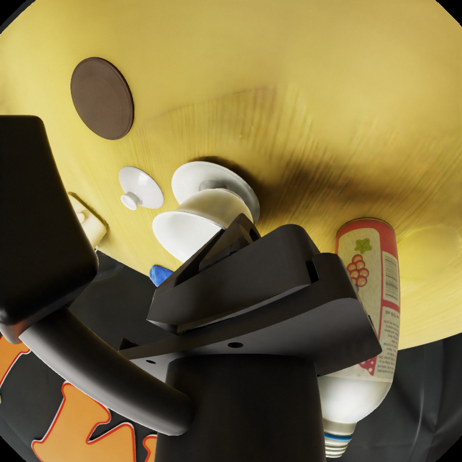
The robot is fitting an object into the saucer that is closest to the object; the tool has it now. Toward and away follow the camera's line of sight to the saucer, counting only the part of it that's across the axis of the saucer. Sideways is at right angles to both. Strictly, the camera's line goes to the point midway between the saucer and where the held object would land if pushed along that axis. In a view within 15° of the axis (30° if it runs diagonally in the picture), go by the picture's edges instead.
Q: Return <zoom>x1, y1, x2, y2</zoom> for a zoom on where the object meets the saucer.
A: <zoom>150, 90, 360, 300</zoom>
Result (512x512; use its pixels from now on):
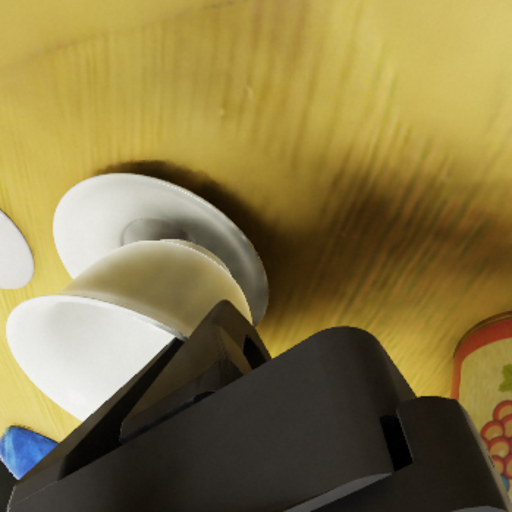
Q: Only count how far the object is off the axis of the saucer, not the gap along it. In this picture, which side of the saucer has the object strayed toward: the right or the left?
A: It has strayed toward the right.
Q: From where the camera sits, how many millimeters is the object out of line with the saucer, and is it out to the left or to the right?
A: 11.7 mm, to the right
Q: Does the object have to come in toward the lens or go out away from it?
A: out
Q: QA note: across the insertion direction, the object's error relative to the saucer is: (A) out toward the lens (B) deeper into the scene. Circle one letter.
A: A
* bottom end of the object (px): (186, 276)
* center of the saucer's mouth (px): (153, 272)
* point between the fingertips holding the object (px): (223, 323)
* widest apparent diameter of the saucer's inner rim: 216 px
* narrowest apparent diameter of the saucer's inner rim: 134 px
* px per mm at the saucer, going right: 2.5
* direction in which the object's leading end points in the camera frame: [0.34, -0.77, 0.54]
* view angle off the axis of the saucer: 52.6°
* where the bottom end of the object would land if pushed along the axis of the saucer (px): (192, 265)
